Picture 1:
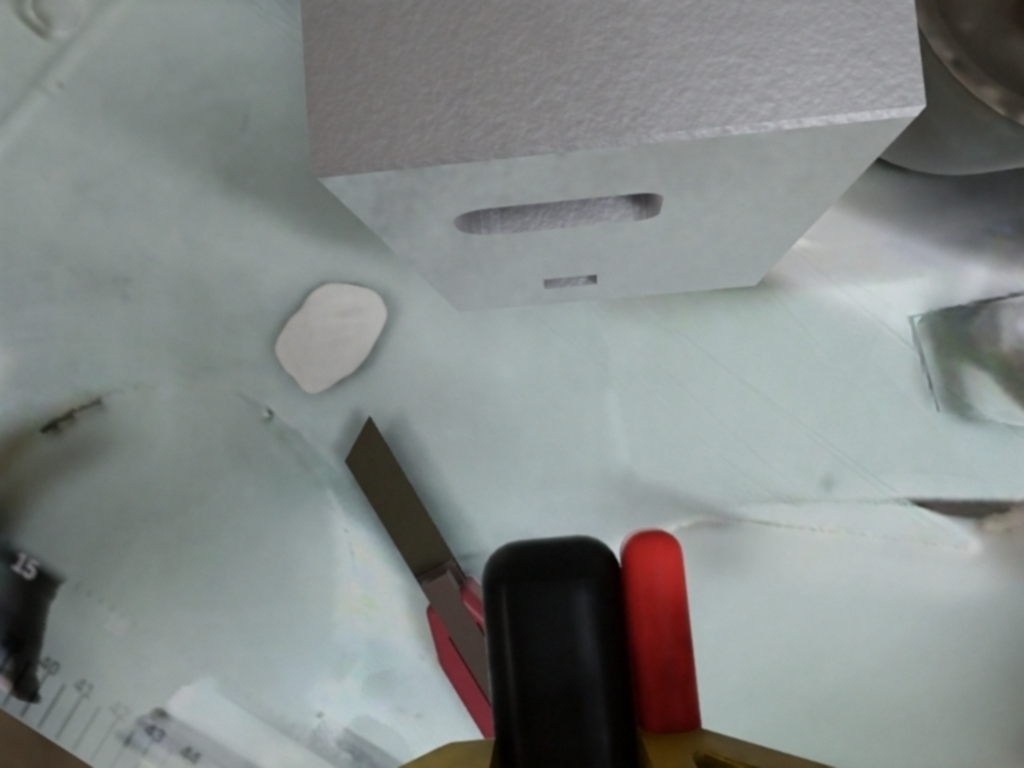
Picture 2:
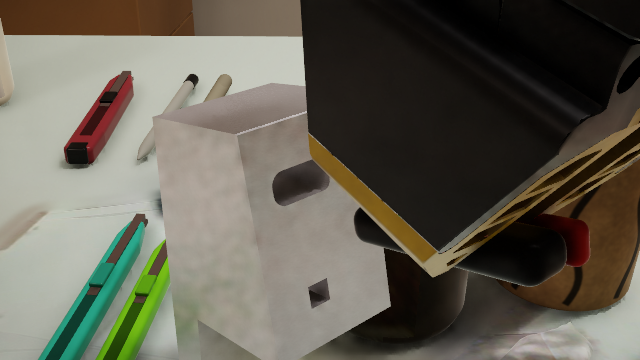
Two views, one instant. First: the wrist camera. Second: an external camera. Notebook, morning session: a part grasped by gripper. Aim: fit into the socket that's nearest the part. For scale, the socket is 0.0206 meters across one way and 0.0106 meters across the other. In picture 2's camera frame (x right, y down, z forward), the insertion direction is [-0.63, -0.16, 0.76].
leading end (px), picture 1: [580, 534]
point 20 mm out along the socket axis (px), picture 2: [346, 193]
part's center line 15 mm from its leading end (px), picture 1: [595, 688]
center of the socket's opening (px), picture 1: [557, 215]
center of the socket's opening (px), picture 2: [301, 181]
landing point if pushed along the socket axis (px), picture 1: [555, 223]

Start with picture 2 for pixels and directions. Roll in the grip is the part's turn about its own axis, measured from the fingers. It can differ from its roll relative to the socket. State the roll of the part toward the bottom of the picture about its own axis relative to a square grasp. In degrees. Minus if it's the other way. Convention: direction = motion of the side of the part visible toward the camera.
1.8

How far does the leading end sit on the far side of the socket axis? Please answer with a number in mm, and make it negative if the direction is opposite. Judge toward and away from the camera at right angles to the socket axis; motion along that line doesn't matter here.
1

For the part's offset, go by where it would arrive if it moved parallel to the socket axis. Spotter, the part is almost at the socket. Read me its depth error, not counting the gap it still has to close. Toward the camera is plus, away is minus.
-1 mm

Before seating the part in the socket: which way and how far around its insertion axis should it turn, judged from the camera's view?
counterclockwise 2.2°

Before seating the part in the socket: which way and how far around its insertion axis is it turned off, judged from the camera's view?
clockwise 2.2°
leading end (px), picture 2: [376, 213]
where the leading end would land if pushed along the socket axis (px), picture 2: [302, 191]

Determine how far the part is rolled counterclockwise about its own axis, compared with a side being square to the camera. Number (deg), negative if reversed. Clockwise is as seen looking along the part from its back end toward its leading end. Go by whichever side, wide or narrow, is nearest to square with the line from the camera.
26.7
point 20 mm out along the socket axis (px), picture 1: [573, 416]

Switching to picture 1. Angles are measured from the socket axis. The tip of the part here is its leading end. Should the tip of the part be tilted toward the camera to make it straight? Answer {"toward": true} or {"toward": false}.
{"toward": true}

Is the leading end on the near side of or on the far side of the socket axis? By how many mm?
3 mm to the far side
